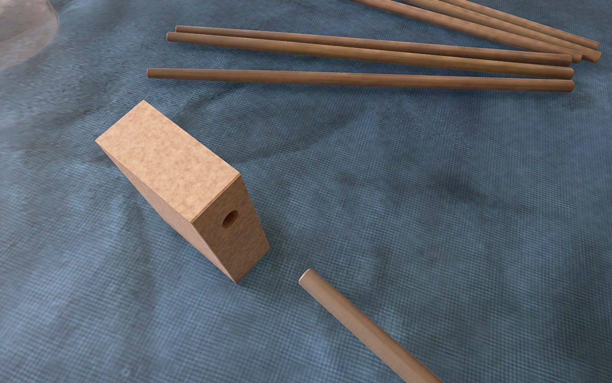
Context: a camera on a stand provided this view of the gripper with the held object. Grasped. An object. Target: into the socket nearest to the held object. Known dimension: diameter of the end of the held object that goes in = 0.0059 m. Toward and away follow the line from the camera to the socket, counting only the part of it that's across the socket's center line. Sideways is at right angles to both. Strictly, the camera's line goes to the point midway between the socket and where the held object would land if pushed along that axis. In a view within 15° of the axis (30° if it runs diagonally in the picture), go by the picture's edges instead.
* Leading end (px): (303, 274)
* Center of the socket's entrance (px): (230, 219)
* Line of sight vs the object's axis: 82.4 degrees

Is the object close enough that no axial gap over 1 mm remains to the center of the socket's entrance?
No
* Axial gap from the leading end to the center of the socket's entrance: 29.3 mm
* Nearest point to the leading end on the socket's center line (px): (306, 281)
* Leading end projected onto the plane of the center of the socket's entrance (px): (224, 210)

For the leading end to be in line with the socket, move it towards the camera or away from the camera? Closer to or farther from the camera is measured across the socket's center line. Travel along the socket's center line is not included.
Away

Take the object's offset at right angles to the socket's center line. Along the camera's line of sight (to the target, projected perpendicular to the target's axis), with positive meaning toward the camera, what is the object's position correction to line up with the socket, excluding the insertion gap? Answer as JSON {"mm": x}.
{"mm": -6.3}

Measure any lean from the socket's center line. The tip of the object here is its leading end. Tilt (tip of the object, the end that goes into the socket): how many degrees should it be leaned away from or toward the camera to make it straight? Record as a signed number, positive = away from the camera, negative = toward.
6.4°

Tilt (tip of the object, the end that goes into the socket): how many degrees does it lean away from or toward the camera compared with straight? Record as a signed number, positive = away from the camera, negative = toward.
-6.4°
